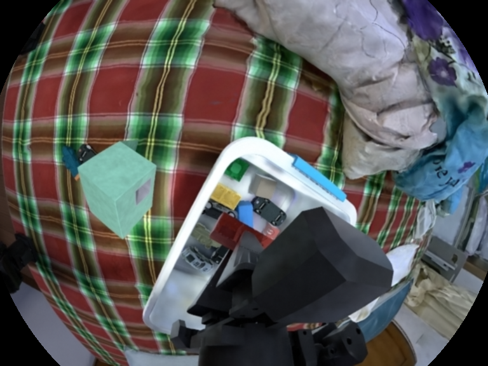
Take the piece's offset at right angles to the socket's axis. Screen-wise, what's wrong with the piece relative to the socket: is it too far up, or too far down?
It's too far up on the screen.
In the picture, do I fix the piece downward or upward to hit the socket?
Fix it downward in the picture.
